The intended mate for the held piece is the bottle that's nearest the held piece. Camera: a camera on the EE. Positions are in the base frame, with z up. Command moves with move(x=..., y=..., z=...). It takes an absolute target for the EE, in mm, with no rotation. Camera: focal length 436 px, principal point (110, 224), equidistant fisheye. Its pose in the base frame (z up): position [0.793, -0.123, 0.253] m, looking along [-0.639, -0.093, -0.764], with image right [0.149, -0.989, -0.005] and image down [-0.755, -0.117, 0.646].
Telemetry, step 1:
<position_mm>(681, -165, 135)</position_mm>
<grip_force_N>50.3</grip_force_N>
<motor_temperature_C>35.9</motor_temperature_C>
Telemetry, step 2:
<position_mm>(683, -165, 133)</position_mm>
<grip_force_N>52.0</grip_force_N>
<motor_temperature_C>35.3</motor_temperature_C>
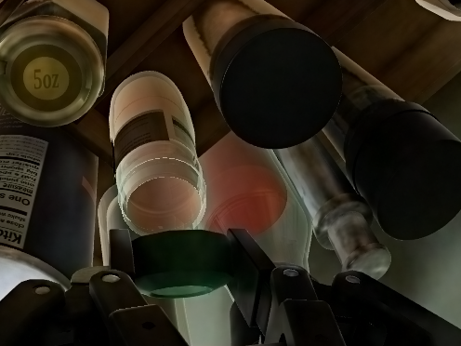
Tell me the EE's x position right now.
683
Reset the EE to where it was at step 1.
move(x=681, y=-165, z=135)
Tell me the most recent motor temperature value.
35.3 C
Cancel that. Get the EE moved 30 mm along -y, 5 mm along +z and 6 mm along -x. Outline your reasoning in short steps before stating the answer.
Now at (683, -165, 133)
Move by (-6, -30, 5)
x: 683 - 6 = 677
y: -165 - 30 = -195
z: 133 + 5 = 138
Answer: move(x=677, y=-195, z=138)
